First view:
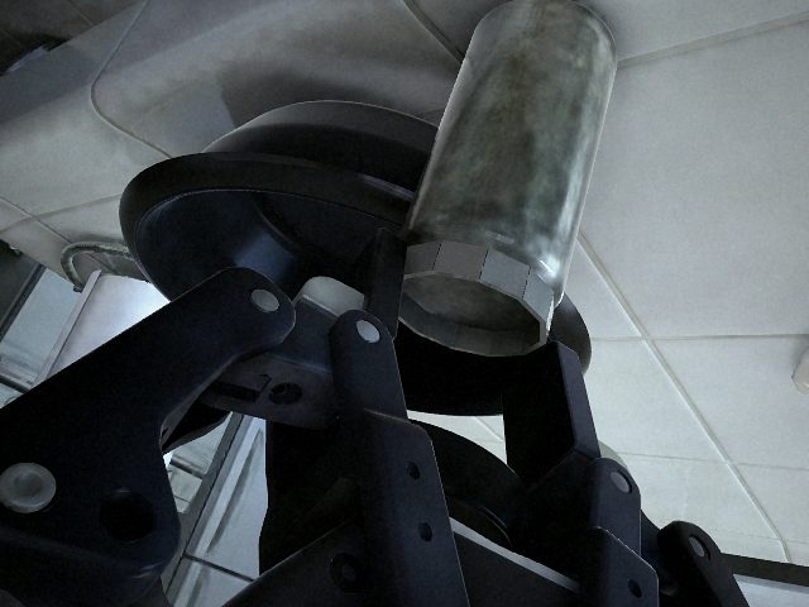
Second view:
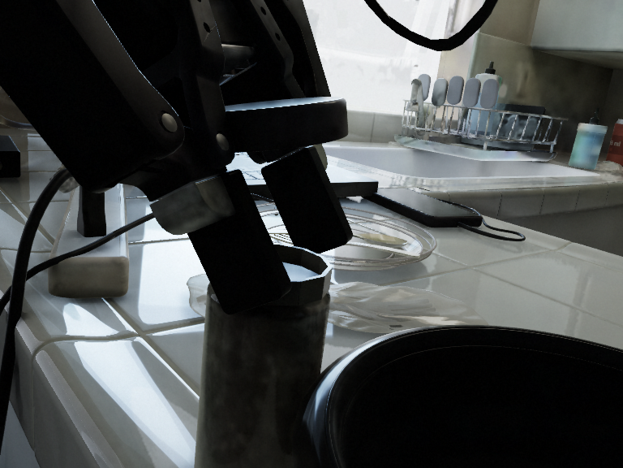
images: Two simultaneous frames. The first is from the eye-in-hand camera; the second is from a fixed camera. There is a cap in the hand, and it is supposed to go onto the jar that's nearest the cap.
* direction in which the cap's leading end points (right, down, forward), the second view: [0.09, 0.95, 0.28]
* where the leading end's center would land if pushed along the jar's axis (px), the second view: [264, 258]
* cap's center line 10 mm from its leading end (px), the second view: [272, 107]
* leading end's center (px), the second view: [275, 140]
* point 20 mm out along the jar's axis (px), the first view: [440, 397]
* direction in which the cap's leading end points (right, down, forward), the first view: [0.29, -0.74, 0.60]
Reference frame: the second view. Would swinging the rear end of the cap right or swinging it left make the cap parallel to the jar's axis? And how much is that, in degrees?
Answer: 12 deg right
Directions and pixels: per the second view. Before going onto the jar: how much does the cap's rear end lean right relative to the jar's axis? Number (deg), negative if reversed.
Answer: -12
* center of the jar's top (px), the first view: [463, 317]
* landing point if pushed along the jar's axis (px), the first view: [466, 312]
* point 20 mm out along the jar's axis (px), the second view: [279, 199]
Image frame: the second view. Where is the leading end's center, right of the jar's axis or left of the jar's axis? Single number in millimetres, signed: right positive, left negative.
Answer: -3.0
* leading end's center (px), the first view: [418, 475]
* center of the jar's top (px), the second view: [273, 259]
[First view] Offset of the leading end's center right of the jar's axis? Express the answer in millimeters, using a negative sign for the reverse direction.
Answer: 0.2
